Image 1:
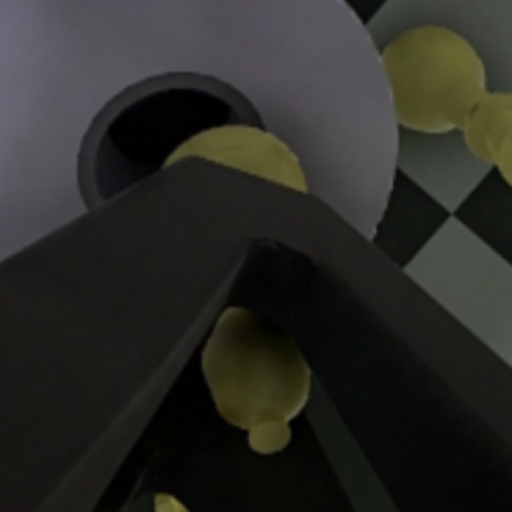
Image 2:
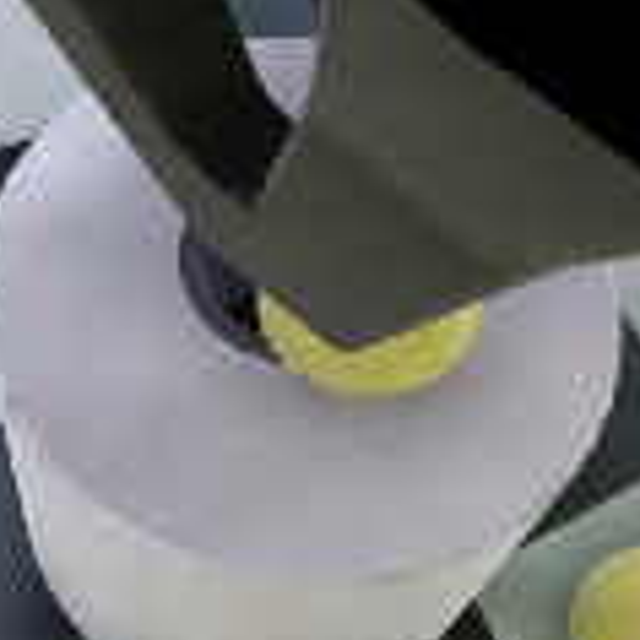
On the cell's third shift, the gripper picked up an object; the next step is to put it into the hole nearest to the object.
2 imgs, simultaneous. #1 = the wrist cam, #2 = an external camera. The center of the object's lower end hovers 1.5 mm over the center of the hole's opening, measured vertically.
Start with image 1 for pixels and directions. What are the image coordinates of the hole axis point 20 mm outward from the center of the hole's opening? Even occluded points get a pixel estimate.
x=186, y=258

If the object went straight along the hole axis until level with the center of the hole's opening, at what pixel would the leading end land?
x=226, y=186

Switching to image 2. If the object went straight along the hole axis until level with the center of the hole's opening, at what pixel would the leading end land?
x=364, y=312

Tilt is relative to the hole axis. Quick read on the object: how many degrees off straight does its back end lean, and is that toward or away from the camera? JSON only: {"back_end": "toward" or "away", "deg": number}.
{"back_end": "toward", "deg": 5}

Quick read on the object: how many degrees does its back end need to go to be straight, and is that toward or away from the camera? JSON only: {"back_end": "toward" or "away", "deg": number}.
{"back_end": "away", "deg": 5}

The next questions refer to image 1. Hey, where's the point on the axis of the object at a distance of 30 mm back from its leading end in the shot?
x=250, y=418

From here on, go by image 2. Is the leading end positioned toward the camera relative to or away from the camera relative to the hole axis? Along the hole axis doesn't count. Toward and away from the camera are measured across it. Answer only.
toward

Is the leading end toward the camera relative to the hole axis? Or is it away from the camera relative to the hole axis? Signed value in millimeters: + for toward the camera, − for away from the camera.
+4

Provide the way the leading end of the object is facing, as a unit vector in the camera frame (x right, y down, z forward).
[-0.03, 0.59, 0.81]

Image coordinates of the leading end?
x=367, y=302

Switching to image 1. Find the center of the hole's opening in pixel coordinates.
x=174, y=162

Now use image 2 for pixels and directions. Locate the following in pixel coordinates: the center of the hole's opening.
x=310, y=255

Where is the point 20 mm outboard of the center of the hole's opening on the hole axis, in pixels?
x=349, y=86

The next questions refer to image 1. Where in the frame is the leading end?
x=228, y=191
